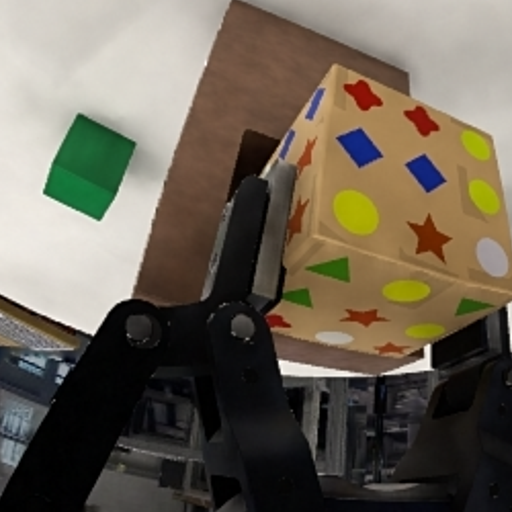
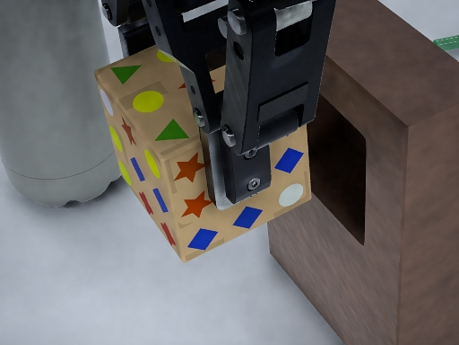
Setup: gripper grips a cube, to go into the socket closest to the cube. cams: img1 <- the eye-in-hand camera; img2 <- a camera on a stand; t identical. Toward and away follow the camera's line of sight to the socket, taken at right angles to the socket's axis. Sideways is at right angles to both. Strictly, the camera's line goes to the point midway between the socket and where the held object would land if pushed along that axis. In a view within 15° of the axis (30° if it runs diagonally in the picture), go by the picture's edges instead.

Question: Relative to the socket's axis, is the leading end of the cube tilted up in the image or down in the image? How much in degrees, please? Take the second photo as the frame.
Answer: 1.4° up
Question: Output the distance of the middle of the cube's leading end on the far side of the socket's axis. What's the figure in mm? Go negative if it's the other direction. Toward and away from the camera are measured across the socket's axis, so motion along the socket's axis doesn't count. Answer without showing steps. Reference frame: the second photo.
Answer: -20.9
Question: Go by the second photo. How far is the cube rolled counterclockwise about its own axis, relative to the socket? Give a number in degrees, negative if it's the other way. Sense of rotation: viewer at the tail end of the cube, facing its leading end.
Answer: -1.6
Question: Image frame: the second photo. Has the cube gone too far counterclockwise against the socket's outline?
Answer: No
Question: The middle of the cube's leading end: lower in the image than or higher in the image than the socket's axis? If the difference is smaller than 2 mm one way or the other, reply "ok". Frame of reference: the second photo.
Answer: Higher
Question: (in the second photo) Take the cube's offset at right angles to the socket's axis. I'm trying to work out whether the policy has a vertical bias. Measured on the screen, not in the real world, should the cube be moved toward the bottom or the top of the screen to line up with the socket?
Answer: Bottom
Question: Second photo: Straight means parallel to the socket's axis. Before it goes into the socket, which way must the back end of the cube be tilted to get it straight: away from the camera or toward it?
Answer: The back end must be tilted 1.5° toward the camera.
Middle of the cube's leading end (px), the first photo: (325, 266)
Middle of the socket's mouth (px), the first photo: (303, 210)
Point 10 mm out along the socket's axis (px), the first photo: (314, 198)
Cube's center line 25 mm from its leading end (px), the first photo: (364, 231)
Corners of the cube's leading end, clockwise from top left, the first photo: (259, 174), (395, 222), (396, 360), (230, 322)
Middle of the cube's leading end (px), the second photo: (271, 106)
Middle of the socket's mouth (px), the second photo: (321, 151)
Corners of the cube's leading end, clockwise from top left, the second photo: (227, 12), (306, 90), (314, 199), (242, 119)
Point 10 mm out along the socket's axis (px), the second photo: (300, 161)
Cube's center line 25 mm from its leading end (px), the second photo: (211, 134)
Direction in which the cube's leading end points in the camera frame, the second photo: [0.87, -0.42, 0.27]
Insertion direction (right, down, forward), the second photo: [0.87, -0.39, 0.30]
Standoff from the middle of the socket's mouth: 19.9 mm
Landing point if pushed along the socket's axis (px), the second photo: (316, 86)
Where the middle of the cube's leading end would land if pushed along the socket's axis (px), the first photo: (300, 287)
